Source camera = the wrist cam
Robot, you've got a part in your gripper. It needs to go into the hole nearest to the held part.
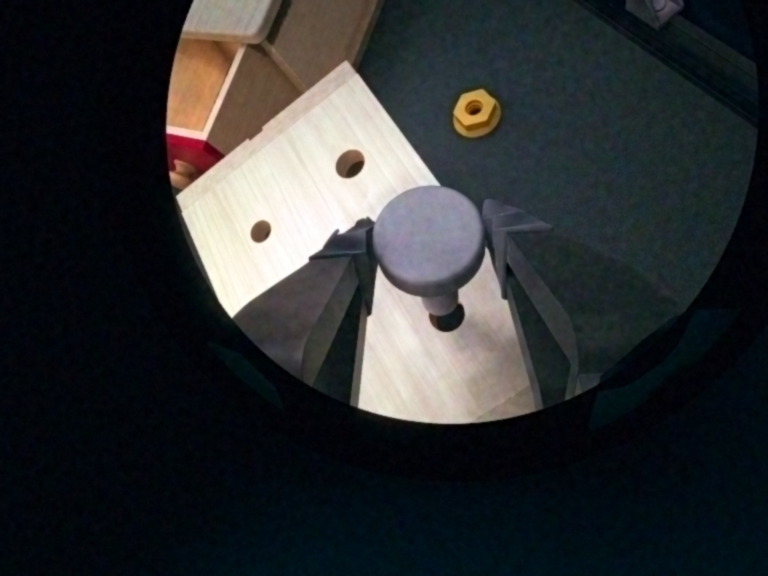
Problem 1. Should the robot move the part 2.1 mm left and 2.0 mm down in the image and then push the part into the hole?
Not yet. Swing the part's rear end 11° left and 7° down in the image, pivoting on its leading end. Then make that move, and guide it straight in.
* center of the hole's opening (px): x=446, y=314
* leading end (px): x=440, y=298
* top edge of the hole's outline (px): x=446, y=296
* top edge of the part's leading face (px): x=439, y=281
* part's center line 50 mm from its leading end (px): x=428, y=239
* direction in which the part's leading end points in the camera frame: [0.17, 0.38, 0.91]
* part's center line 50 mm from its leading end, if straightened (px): x=399, y=260
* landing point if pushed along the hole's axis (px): x=451, y=309
